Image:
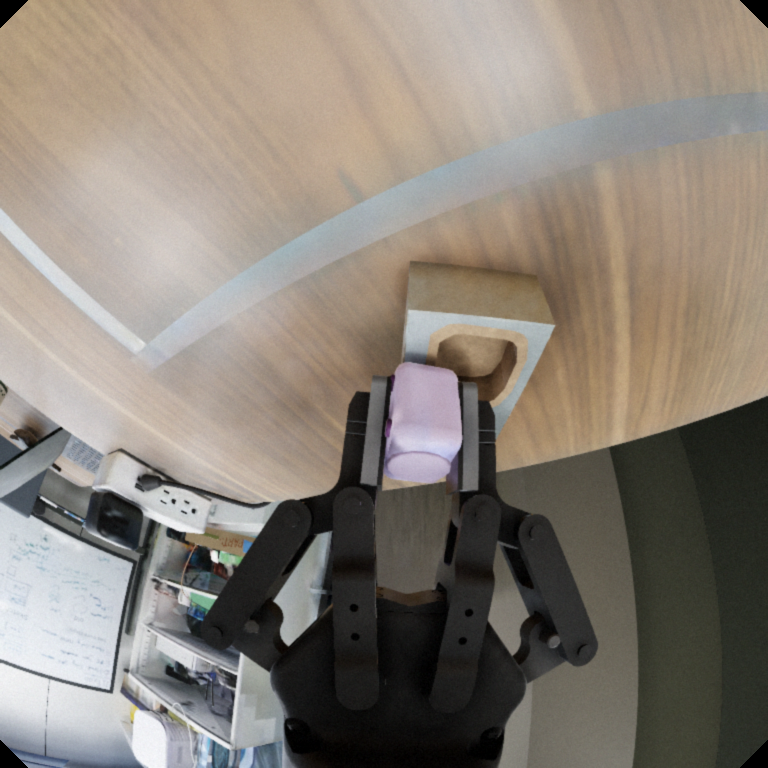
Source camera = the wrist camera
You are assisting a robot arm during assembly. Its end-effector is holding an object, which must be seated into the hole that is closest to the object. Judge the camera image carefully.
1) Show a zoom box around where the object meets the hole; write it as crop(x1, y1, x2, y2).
crop(220, 180, 530, 490)
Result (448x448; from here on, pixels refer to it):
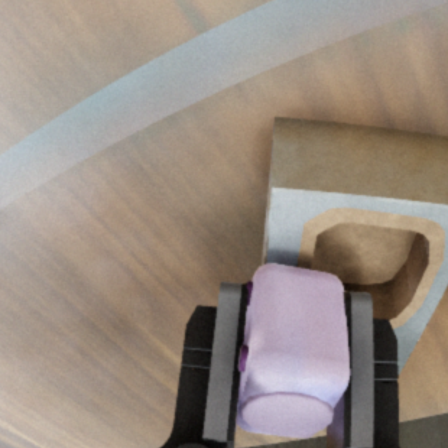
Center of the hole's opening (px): [365, 278]
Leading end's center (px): [289, 301]
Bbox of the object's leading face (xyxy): [243, 257, 341, 338]
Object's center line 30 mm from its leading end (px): [287, 404]
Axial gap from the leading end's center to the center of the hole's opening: 5.1 mm
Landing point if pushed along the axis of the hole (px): [289, 286]
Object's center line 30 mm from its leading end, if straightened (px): [286, 406]
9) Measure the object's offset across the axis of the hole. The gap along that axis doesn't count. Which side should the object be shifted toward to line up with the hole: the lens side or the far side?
the lens side
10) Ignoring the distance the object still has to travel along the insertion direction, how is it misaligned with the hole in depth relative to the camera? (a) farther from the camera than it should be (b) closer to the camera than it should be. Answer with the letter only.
a
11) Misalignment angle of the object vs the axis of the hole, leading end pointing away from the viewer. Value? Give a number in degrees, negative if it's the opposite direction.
1
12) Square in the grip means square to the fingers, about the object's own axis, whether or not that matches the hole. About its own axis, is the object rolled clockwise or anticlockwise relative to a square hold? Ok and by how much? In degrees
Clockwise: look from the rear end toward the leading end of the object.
Clockwise, 6 deg
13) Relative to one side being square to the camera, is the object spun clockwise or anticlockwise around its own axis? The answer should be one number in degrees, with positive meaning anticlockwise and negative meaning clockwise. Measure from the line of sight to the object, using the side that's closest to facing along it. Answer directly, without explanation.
-11
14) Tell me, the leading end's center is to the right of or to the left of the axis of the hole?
Left
